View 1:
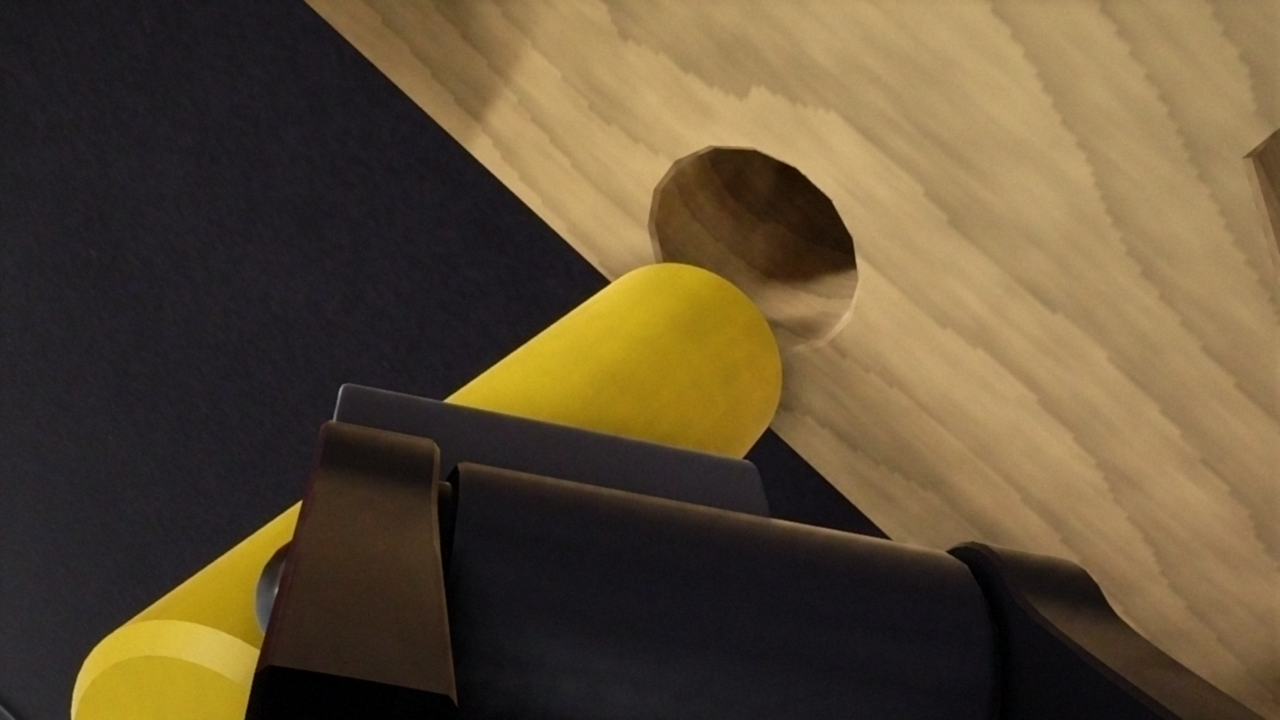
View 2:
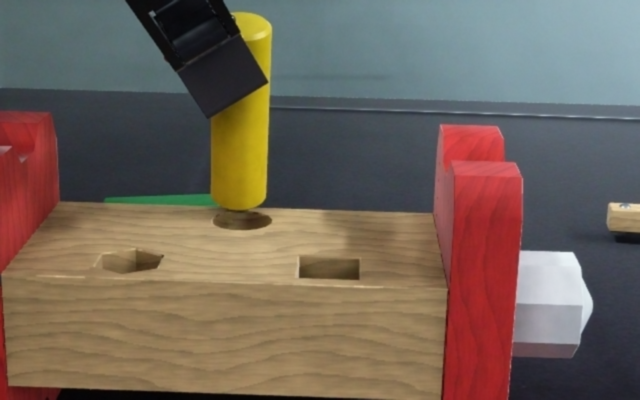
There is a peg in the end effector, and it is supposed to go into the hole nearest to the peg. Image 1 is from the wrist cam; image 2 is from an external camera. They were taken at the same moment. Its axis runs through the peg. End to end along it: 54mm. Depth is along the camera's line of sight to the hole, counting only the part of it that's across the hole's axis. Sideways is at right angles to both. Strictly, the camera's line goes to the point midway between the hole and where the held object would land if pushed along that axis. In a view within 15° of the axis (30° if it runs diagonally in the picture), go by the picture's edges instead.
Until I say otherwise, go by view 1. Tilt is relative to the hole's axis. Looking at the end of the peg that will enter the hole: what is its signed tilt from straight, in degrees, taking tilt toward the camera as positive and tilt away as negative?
-17°
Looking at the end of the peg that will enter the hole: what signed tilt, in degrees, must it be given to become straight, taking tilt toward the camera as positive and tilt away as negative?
17°
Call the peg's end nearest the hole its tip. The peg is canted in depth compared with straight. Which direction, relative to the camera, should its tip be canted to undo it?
Toward the camera
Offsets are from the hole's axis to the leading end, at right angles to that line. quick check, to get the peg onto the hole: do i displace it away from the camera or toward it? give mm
toward the camera, 8 mm
